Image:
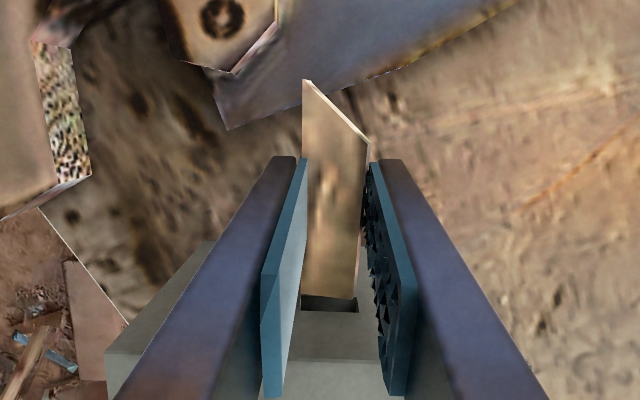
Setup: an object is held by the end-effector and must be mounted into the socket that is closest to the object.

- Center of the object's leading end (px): (328, 291)
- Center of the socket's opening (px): (329, 303)
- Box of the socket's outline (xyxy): [298, 295, 359, 312]
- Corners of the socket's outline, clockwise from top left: (301, 295), (356, 297), (359, 312), (298, 310)
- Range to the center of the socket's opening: 11.1 cm
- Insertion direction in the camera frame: [-0.03, 0.97, 0.24]
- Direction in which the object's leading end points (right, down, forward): [-0.04, 0.97, 0.24]
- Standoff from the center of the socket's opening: 5.5 mm
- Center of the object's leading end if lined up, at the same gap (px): (329, 285)
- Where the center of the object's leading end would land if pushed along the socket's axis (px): (328, 310)
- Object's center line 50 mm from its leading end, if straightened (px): (336, 95)

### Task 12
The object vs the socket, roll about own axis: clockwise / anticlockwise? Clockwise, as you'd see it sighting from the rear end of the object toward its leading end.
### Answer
Clockwise

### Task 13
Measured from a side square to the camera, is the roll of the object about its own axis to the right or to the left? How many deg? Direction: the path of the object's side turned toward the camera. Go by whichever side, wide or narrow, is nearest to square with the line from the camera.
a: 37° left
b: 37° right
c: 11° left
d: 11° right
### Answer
c

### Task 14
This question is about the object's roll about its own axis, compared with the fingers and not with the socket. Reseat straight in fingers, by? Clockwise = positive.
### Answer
-11°

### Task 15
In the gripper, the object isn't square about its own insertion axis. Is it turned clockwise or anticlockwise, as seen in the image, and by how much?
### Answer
clockwise, 11°

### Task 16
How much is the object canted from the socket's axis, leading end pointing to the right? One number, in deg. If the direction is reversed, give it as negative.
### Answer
0

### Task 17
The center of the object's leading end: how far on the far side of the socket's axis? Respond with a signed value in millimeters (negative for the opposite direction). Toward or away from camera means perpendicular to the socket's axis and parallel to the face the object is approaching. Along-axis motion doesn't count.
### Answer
-3.5

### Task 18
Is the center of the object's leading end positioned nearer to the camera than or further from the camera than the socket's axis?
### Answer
Nearer
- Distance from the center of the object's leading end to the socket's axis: 3.5 mm
